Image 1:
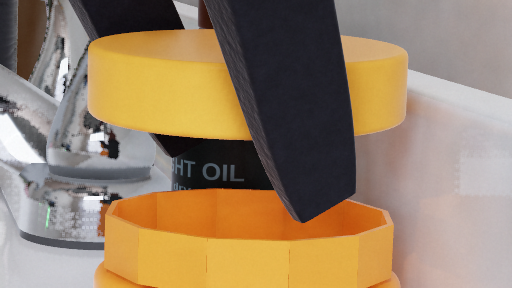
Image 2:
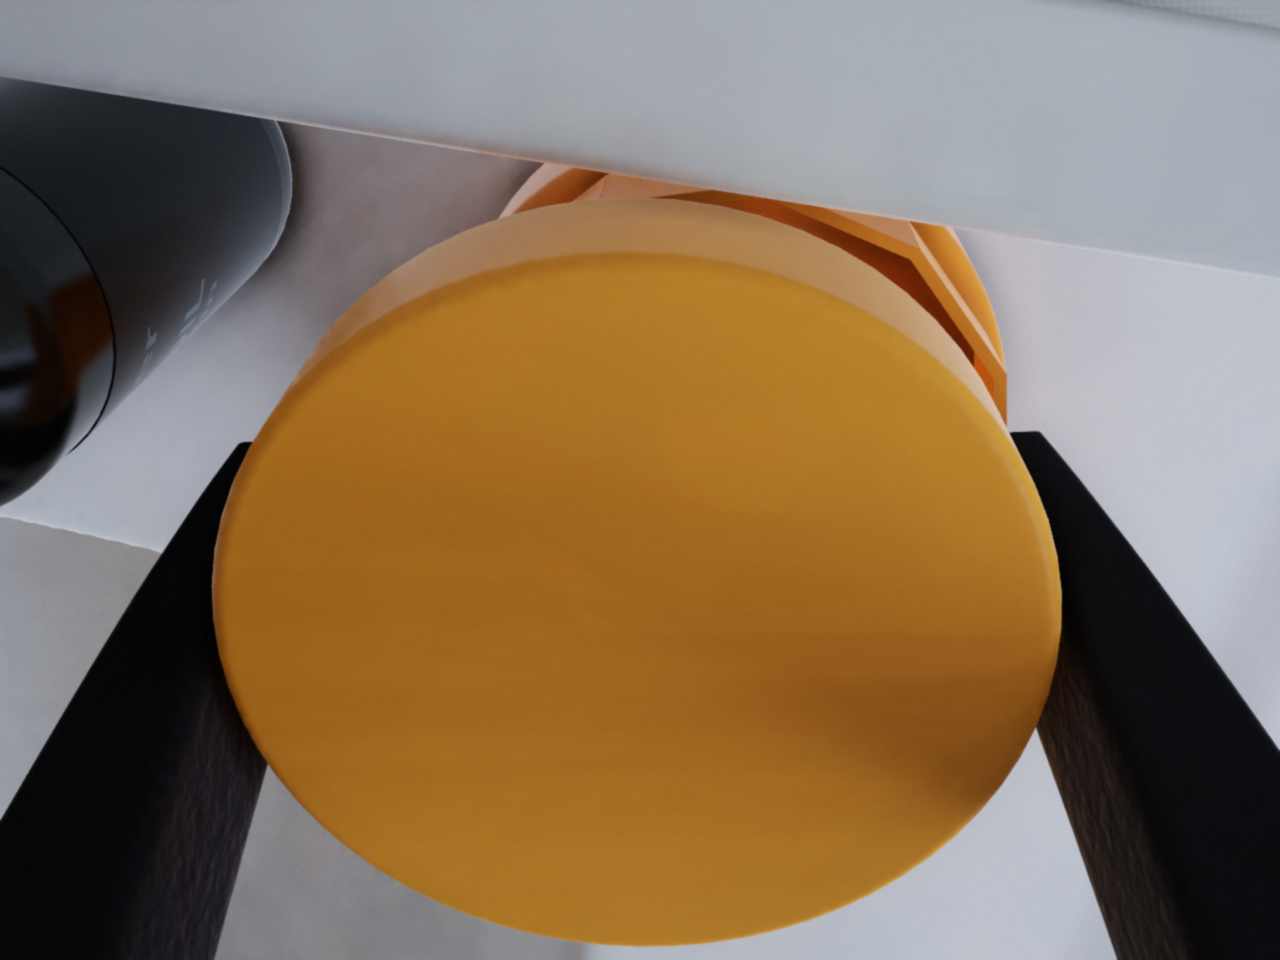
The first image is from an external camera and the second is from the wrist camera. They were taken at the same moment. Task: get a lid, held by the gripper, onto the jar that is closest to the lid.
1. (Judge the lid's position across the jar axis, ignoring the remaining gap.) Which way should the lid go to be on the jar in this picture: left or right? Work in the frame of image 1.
right
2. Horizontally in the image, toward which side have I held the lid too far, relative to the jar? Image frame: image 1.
The left.
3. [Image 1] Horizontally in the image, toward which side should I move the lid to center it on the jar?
The right.
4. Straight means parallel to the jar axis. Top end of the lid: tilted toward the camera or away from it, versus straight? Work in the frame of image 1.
Toward
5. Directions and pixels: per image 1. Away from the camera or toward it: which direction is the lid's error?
Away from the camera.
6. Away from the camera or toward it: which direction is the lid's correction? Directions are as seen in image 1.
Toward the camera.
